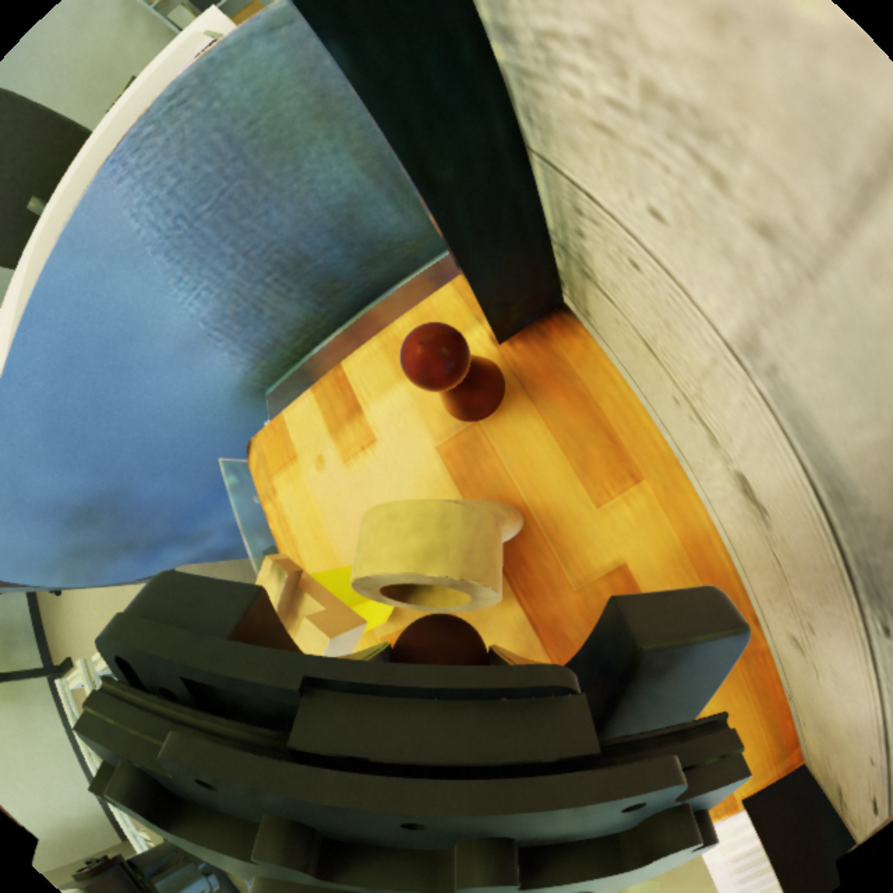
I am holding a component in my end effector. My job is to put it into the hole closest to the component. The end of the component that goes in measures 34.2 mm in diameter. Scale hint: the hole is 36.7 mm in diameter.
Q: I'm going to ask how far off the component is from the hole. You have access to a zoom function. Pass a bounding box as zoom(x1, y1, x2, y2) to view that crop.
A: zoom(350, 480, 550, 680)
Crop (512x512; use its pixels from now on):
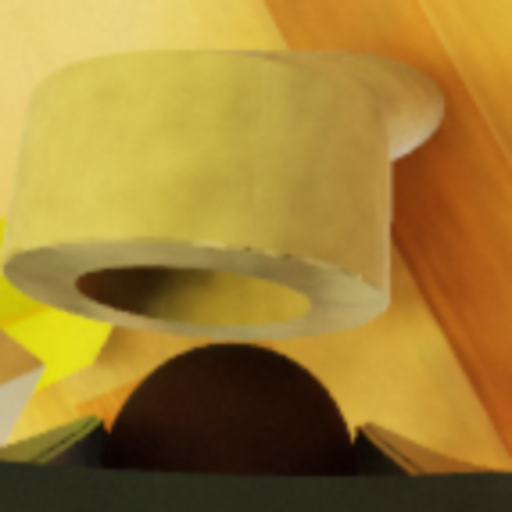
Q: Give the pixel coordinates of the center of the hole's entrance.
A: x=192, y=299
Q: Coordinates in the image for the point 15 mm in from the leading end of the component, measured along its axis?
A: x=232, y=437
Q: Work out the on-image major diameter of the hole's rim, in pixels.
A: 237
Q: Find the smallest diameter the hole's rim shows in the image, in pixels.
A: 55
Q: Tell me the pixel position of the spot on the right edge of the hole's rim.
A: x=310, y=308
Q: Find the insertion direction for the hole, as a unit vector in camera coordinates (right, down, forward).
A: [0.07, -0.82, 0.57]
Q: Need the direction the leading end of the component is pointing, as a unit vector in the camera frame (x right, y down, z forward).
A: [0.08, -0.82, 0.57]
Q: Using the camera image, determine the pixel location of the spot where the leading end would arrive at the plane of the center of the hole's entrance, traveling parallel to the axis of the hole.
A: x=243, y=308
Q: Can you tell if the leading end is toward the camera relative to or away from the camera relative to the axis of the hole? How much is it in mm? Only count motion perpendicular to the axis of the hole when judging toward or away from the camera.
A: Hard to tell from this view: probably between 1.0 mm away and 12.0 mm away. A closer look or another angle would help.
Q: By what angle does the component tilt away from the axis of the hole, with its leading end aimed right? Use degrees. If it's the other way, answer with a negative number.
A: 1
